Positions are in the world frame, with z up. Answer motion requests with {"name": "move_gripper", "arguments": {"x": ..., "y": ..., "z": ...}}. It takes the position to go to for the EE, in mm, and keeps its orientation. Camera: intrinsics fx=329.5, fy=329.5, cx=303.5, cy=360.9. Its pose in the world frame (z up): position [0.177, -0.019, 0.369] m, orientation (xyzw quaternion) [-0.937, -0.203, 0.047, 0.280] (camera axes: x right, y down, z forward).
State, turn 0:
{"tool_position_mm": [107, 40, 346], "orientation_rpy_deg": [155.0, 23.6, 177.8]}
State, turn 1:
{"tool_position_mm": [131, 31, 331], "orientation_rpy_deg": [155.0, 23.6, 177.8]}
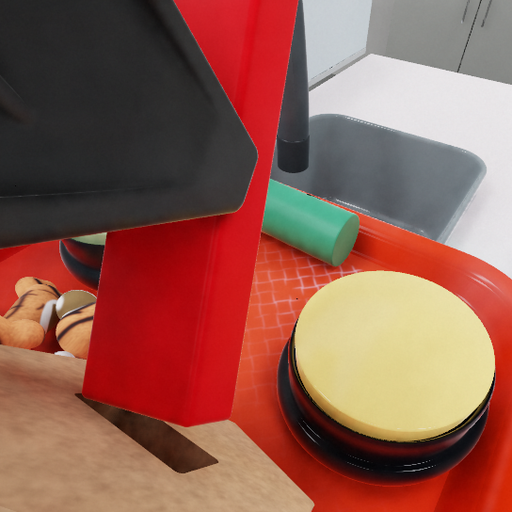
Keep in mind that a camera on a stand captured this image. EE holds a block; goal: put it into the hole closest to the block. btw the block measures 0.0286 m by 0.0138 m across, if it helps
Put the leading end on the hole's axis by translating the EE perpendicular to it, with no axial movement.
{"name": "move_gripper", "arguments": {"x": 130, "y": 33, "z": 328}}

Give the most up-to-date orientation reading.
[155.0, 23.6, 177.8]
